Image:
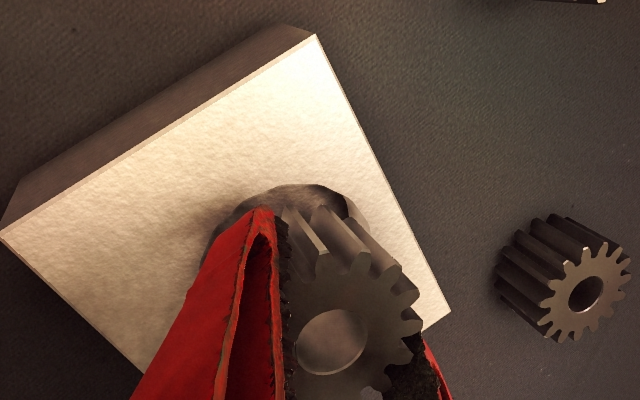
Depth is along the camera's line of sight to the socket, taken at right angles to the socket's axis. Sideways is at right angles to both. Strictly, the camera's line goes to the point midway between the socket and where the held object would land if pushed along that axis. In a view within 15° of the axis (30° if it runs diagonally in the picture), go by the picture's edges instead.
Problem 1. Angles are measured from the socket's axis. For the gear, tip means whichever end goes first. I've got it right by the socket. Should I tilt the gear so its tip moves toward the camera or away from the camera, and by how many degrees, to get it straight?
Tip toward the camera, 3°
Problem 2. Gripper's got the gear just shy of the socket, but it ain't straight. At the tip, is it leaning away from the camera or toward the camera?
Away
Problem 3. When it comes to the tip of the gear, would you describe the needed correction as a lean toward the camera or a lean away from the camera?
Toward
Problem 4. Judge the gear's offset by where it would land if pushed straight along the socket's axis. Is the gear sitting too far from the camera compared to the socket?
Yes
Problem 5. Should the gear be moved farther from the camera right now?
No
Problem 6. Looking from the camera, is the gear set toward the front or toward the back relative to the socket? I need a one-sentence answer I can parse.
It is set toward the back.
